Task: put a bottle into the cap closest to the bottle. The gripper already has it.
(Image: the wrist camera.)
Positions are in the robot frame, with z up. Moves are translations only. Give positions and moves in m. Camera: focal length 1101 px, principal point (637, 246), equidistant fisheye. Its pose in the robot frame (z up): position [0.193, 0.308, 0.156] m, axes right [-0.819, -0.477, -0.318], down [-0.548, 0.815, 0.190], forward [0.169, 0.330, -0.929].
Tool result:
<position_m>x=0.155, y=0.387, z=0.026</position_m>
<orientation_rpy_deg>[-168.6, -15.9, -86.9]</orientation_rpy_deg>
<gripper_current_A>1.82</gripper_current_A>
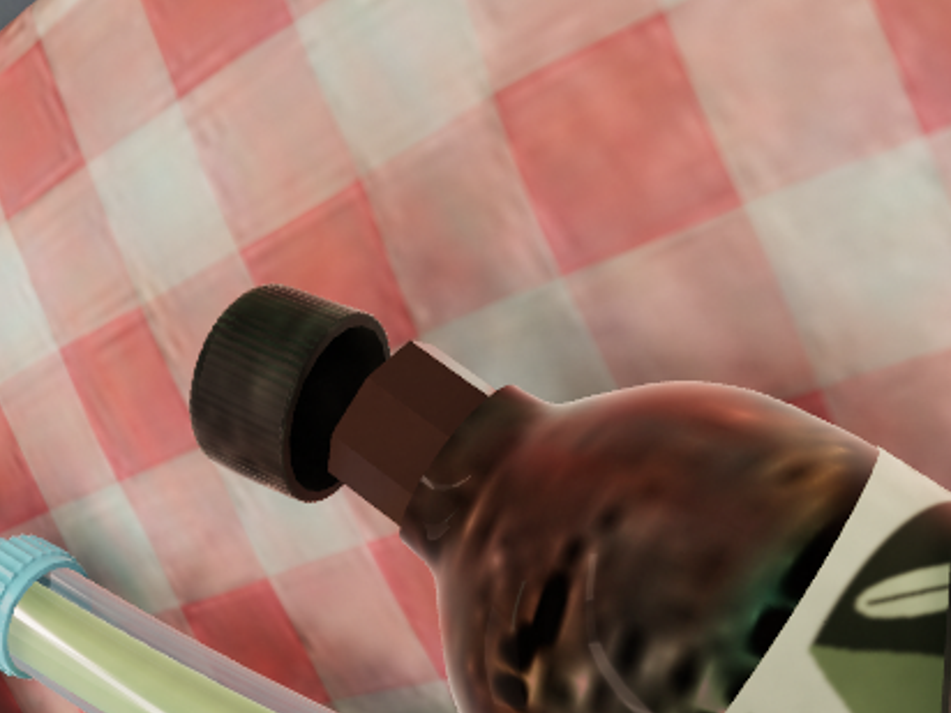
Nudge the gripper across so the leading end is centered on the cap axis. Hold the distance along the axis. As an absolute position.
x=0.154, y=0.389, z=0.027
